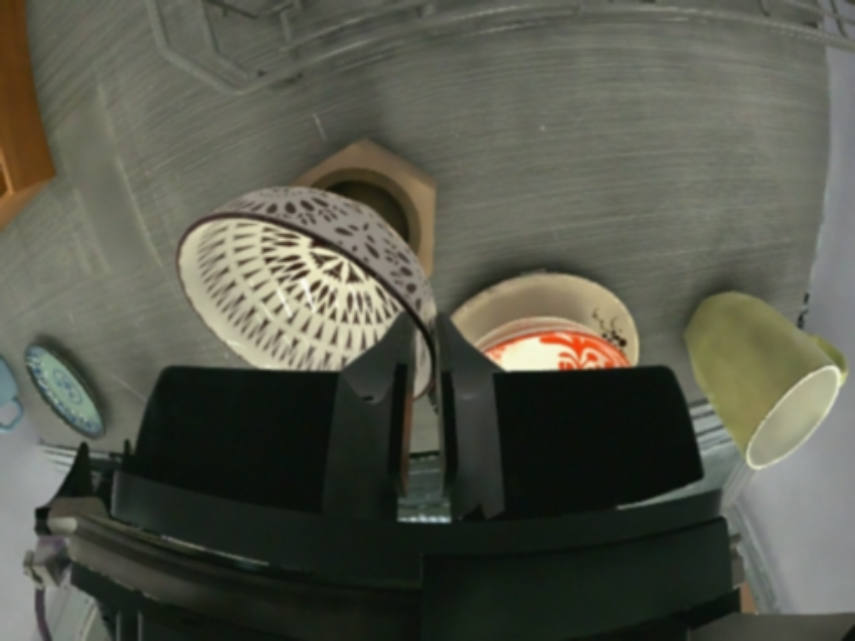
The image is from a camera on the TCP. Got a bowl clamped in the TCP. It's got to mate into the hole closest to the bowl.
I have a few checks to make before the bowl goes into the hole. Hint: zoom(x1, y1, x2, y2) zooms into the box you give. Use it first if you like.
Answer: zoom(230, 130, 480, 380)
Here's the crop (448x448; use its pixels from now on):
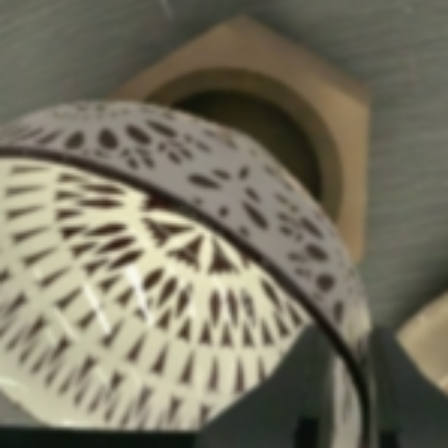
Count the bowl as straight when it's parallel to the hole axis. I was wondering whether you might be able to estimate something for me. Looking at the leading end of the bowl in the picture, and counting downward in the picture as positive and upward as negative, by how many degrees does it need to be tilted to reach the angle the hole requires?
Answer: +19.3°
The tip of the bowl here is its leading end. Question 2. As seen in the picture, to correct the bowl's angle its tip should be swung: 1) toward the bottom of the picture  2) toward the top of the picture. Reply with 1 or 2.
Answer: 1
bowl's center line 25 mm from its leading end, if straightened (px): (193, 226)
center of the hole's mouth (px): (225, 183)
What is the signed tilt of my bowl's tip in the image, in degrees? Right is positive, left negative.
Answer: 12.8°
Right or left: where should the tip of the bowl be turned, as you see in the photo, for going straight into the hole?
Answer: left
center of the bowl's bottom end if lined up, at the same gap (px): (217, 194)
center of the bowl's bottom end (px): (216, 192)
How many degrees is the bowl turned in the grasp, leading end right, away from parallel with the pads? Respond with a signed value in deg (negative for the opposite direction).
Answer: 13.9
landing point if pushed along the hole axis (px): (224, 180)
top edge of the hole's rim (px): (218, 88)
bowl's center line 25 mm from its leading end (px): (177, 254)
